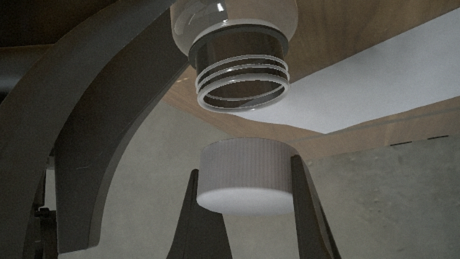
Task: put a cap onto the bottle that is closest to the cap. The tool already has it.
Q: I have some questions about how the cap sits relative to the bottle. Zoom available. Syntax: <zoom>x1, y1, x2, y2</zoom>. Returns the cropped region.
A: <zoom>90, 39, 310, 259</zoom>
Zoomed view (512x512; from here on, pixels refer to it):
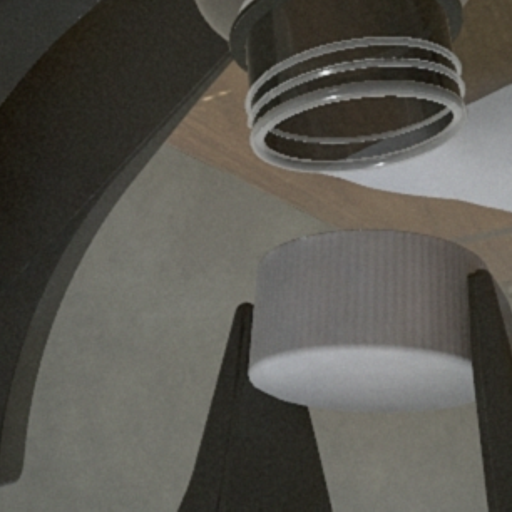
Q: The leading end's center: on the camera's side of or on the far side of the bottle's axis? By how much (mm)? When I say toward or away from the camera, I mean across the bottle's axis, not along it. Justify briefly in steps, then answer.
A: Leading end at (366, 274), bottle at (359, 139)
Gap along the axis ≈ 18.2 mm
Pushed straight on, it lands at (353, 167)
Its miss has a component of 27.3 px away from the camera
Scale that way ≈ 2.14 px/mm
Offset = 27.3 / 2.14 = 12.8 mm
Final answer: Far side, 12.8 mm
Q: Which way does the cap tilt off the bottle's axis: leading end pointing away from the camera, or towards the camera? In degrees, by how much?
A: Away, 12°
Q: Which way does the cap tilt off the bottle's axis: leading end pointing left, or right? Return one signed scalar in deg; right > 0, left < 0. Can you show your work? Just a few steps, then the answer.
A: Leading end at (366, 274)
10 mm back along its center line: (365, 334)
If it were straight, that would be at (374, 336)
The difference has a component of 8.2 px left
At about 6.42 px/mm, that's 8.2 / 6.42 = 1.3 mm
Its back end leans asin(1.3 / 10) = 7° that way, so its leading end points right
Final answer: 7
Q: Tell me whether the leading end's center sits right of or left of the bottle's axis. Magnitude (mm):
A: Left, 1.5 mm
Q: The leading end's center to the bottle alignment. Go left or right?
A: Right
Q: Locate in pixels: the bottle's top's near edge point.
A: (354, 93)
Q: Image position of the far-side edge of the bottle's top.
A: (363, 173)
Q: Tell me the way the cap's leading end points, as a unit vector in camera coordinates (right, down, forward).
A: [0.04, -0.89, 0.45]
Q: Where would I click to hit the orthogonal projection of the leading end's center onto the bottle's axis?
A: (374, 256)
